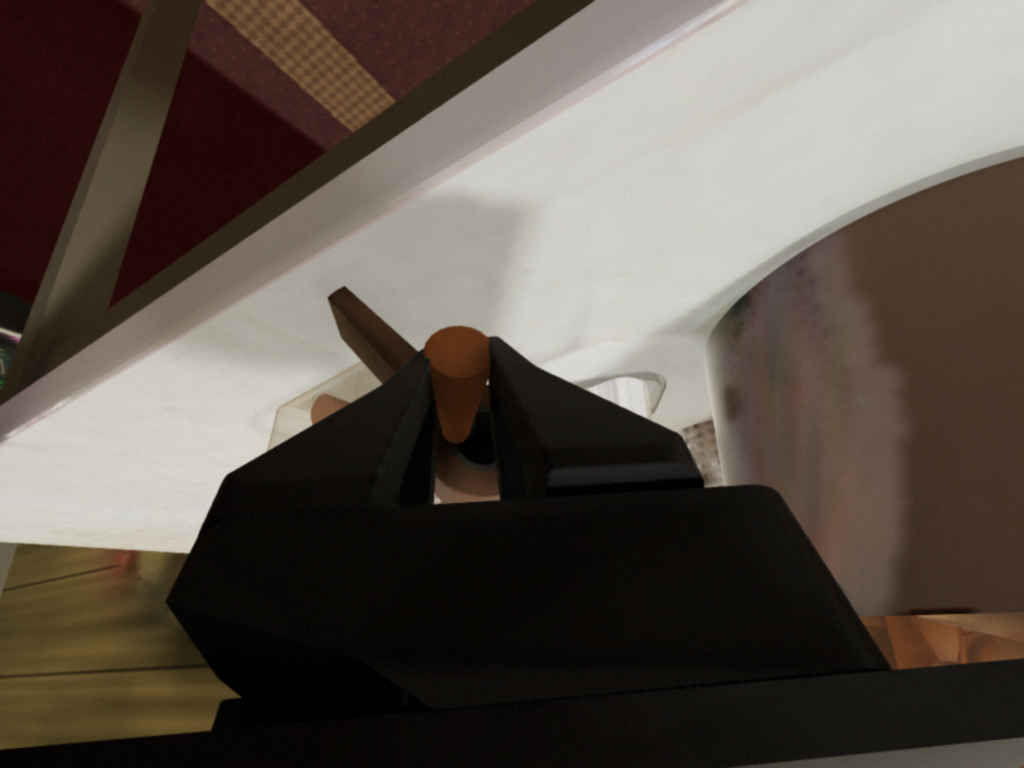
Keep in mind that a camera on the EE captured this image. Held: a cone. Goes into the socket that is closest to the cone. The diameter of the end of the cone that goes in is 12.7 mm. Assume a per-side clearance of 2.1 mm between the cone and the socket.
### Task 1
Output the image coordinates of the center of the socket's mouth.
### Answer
(484, 437)

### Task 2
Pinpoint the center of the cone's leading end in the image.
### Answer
(455, 434)

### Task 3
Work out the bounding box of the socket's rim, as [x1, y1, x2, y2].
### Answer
[456, 412, 511, 464]

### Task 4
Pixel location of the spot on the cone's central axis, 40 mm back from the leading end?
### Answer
(459, 350)

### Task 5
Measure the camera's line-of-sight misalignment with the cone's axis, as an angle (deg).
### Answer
30 degrees

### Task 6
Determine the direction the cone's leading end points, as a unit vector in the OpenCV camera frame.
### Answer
[-0.11, 0.58, 0.81]

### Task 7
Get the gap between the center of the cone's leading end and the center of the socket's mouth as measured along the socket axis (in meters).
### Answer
0.0013 m

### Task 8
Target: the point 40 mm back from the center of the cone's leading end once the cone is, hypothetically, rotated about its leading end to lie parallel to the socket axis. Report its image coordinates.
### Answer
(459, 376)

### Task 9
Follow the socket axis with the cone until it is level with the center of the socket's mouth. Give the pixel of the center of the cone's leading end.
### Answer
(455, 435)

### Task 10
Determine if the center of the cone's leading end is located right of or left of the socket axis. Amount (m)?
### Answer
left, 0.0087 m

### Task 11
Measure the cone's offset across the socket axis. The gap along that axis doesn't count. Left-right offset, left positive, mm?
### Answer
8.7 mm

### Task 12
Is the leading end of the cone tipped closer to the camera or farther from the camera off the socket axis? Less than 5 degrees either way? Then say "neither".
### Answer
closer

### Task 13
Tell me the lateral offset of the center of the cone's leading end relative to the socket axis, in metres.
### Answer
0.0087 m
